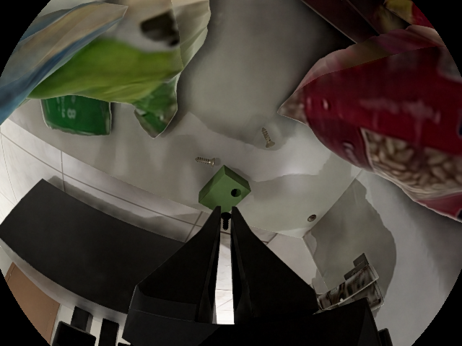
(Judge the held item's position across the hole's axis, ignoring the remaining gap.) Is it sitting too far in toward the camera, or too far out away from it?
Too far in toward the camera

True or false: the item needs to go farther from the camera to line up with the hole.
True

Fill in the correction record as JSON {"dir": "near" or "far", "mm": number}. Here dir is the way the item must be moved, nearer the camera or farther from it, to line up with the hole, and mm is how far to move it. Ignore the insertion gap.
{"dir": "far", "mm": 1.9}

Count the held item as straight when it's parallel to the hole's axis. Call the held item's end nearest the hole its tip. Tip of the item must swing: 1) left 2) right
1

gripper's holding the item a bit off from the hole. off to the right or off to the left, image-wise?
to the left

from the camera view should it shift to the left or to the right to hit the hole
to the right
